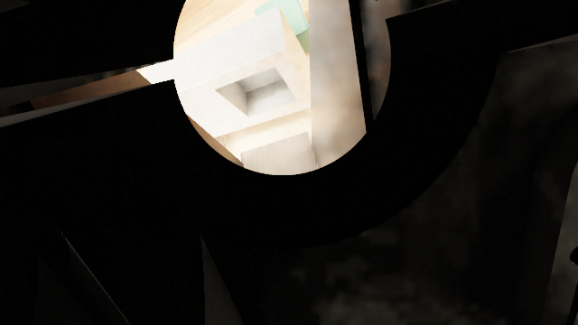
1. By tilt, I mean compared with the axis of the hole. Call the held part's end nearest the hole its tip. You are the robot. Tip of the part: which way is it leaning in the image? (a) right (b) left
b
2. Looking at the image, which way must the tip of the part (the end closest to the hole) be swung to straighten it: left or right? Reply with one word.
right
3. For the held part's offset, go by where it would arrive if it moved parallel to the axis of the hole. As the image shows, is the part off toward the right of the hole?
Yes
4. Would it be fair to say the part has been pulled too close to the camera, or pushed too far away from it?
pulled
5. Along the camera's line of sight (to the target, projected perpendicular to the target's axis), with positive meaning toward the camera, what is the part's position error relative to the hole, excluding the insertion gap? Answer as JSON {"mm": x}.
{"mm": 6}
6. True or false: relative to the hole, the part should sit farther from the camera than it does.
True
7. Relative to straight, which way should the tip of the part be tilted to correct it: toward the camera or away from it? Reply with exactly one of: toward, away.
toward
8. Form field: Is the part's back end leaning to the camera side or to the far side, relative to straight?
The back end leans 5° to the camera side.
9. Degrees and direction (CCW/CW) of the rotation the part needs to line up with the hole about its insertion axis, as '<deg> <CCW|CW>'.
5 CCW
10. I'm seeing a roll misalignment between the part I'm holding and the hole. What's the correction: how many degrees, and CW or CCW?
5° CCW
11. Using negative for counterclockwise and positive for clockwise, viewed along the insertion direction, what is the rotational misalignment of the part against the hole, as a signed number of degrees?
+5°
